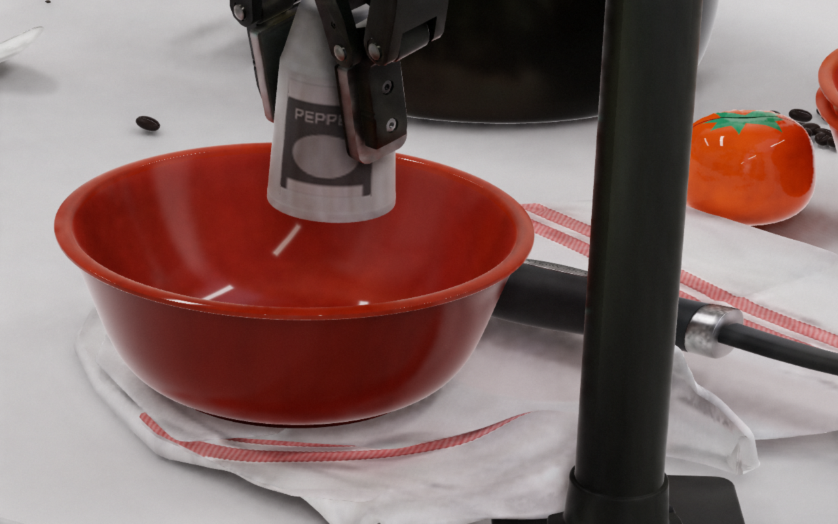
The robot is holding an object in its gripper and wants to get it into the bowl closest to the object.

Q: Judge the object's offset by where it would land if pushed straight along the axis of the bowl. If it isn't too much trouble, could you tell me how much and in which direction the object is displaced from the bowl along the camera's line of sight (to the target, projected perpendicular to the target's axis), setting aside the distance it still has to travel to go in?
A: 9.6 mm away from the camera
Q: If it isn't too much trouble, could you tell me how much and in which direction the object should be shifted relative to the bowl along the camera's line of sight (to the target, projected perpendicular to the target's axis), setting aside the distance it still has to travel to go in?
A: 9.6 mm toward the camera
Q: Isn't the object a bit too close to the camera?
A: No
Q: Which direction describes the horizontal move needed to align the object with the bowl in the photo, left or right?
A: Left
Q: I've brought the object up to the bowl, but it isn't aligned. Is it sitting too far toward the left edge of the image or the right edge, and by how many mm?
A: The right edge, 12.0 mm
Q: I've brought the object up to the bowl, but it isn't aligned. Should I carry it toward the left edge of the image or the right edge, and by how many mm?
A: The left edge, 12.0 mm
